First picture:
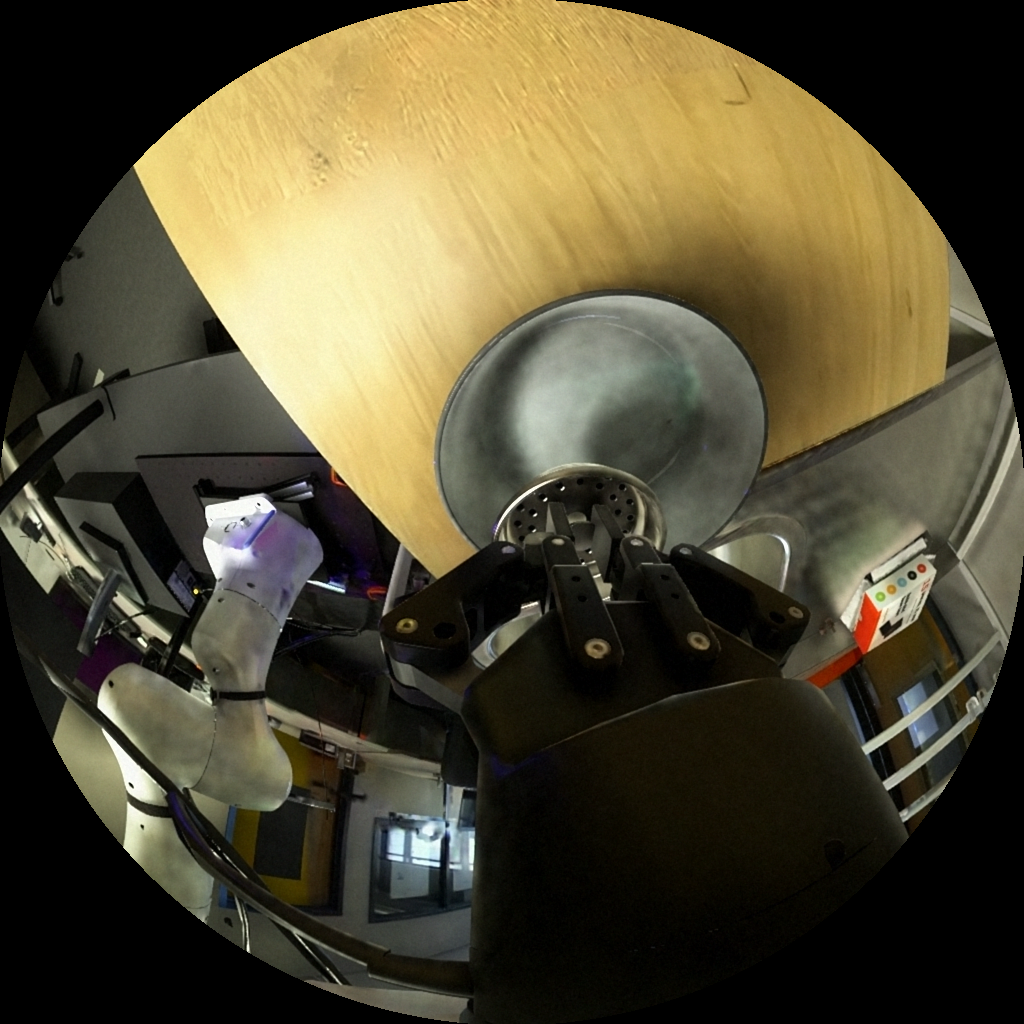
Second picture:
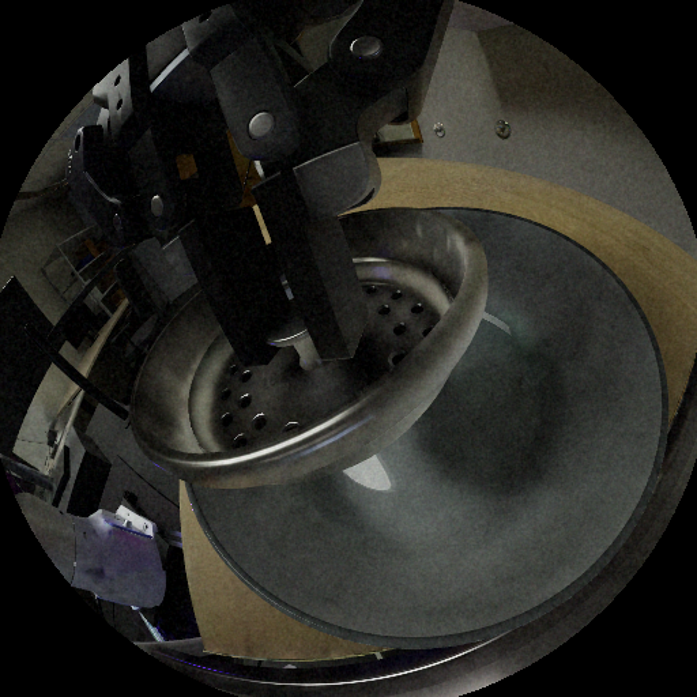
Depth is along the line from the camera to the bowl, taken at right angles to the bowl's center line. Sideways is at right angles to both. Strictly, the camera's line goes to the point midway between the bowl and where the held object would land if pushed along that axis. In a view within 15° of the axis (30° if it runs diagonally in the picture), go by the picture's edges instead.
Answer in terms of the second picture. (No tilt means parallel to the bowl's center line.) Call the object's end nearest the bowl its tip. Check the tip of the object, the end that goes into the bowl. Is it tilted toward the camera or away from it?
Toward the camera

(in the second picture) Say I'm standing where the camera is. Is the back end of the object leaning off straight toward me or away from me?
Away

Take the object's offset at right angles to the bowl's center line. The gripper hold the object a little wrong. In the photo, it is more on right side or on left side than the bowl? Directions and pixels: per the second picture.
Left side

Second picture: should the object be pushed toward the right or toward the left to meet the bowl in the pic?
toward the right

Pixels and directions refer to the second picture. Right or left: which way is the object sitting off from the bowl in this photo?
left

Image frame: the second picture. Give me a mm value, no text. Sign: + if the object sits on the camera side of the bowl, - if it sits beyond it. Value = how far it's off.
13.6
